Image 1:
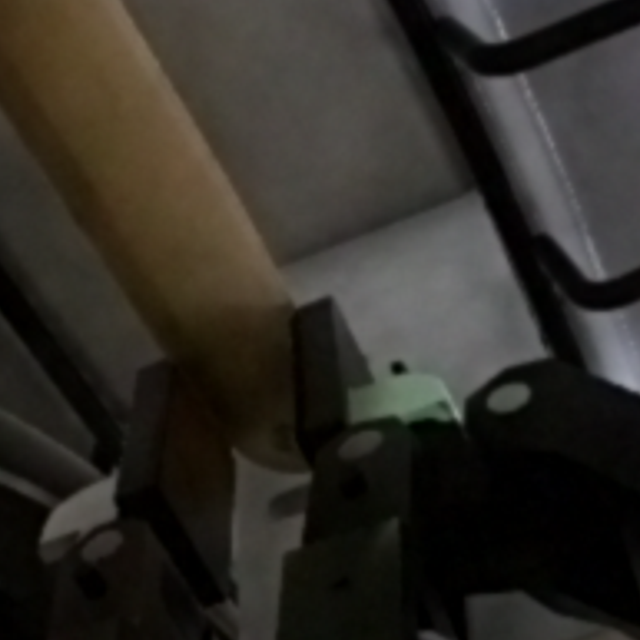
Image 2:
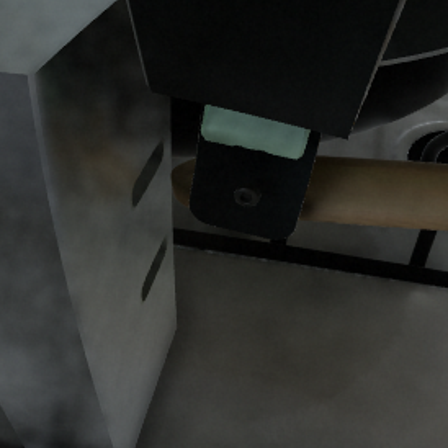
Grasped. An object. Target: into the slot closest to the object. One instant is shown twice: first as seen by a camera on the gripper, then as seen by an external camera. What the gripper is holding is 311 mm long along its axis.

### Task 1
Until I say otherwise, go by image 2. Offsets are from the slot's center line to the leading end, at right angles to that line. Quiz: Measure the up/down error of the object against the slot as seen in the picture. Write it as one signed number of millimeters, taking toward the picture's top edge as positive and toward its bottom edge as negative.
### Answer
-0.8 mm
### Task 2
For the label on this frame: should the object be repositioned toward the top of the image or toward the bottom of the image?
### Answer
Top
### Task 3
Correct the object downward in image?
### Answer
No
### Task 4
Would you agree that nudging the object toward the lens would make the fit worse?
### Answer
No
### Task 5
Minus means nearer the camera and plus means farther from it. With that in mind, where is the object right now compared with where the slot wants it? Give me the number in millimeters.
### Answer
+1.6 mm
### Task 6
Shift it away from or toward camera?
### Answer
Toward
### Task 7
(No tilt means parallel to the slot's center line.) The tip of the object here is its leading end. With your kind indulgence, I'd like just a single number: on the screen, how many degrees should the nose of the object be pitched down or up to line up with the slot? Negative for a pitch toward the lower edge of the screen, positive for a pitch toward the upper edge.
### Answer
+8°
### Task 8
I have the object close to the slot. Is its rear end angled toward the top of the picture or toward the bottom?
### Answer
Top
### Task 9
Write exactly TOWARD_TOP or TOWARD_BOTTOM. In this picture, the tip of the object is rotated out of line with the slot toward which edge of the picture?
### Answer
TOWARD_BOTTOM
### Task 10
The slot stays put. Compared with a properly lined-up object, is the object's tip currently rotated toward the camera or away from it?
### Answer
The tip is rotated 7° away from the camera.
